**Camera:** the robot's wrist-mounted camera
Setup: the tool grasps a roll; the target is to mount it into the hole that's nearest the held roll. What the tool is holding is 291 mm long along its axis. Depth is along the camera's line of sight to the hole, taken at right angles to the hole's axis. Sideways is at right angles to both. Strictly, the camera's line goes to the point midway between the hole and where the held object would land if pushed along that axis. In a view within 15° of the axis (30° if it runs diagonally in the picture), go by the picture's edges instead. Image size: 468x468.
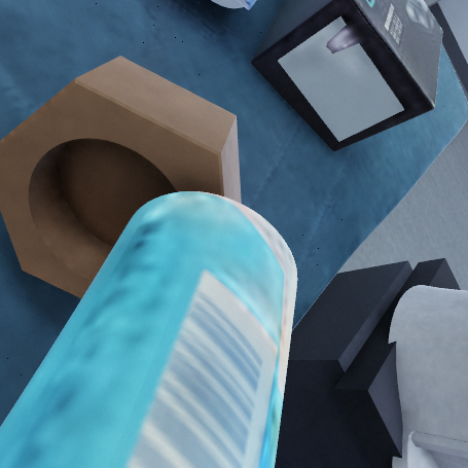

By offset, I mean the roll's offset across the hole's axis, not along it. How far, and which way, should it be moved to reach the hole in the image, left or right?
30.1 mm left
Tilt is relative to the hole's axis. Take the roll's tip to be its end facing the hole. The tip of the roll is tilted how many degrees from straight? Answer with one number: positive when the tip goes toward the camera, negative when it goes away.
+8°
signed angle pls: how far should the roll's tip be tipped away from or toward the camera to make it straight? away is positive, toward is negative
+8°
